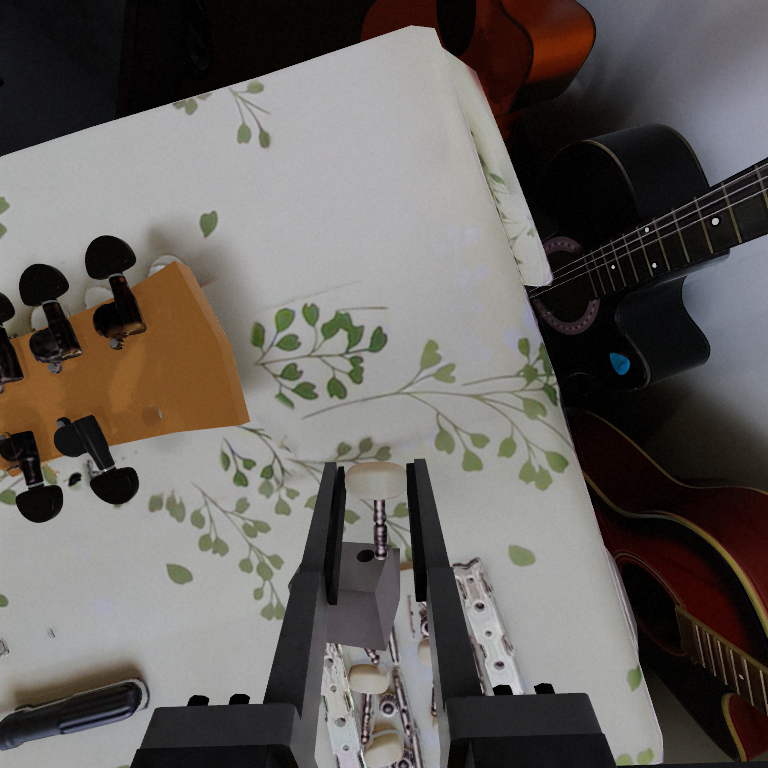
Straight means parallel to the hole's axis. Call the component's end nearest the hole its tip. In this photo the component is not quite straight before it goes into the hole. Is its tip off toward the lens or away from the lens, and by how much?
Toward the lens, 3°

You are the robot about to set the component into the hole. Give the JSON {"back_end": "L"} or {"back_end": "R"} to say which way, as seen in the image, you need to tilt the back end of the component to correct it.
{"back_end": "L"}

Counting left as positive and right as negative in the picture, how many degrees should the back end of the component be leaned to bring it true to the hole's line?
7°

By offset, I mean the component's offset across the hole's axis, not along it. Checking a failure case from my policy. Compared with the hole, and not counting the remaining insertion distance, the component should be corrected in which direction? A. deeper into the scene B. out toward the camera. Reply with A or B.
A

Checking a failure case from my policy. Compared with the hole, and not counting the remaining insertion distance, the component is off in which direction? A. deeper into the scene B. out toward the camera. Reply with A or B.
B

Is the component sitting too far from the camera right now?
No

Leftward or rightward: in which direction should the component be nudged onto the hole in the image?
Leftward
